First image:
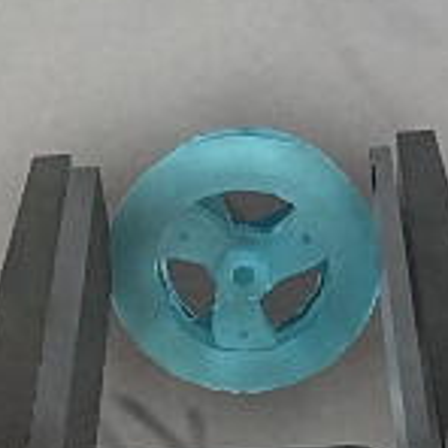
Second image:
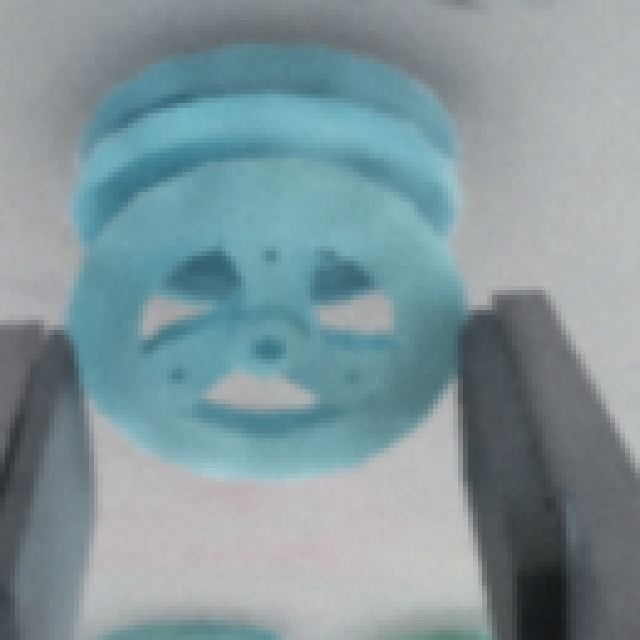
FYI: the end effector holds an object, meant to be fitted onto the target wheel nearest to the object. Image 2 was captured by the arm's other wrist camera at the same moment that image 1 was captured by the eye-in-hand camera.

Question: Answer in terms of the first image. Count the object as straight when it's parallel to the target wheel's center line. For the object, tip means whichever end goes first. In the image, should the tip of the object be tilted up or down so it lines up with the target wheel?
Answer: down
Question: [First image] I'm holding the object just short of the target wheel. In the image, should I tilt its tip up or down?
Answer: Down
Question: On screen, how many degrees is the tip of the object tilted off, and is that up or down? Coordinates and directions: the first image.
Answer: 25°, up
